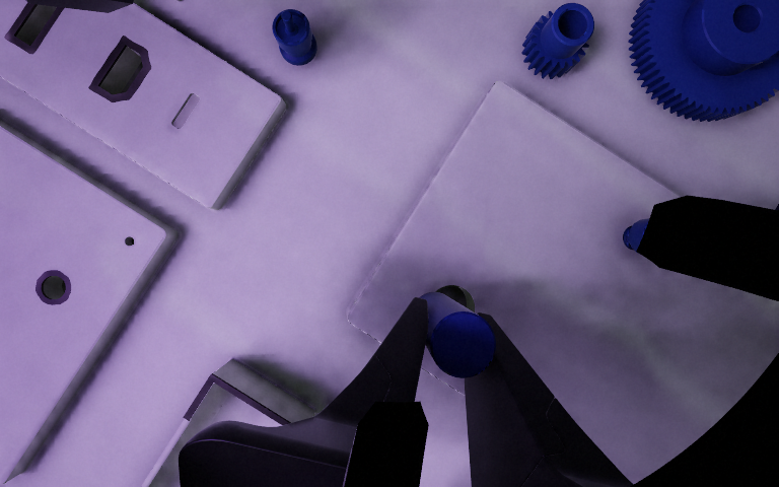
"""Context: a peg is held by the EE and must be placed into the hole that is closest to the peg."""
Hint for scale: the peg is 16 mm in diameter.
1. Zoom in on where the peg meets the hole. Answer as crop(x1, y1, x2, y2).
crop(360, 250, 490, 380)
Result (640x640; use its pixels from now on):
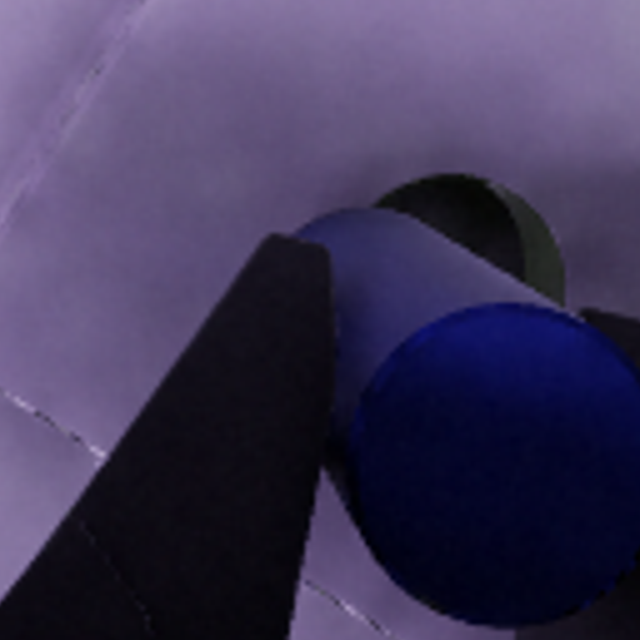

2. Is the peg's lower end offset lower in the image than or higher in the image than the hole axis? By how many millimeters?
1.7 mm lower

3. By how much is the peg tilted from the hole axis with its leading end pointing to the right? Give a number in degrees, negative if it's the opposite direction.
-0.6

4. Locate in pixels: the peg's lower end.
x=363, y=315

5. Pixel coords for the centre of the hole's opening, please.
x=452, y=288

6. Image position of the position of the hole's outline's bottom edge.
x=452, y=402

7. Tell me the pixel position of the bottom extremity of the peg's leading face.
x=363, y=424

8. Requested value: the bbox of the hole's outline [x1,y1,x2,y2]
[339, 175, 564, 401]

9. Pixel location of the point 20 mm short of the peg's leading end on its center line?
x=409, y=363

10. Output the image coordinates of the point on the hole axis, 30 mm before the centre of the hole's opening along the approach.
x=543, y=358

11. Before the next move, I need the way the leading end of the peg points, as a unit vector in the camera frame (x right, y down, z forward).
[-0.04, 0.02, 1.00]

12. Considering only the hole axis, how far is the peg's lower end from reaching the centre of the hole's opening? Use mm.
Unclear from nearly end-on: about 0 to 14 mm. A side view would help.

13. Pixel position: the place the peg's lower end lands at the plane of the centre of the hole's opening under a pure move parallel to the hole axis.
x=360, y=311

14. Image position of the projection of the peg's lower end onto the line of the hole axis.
x=455, y=291
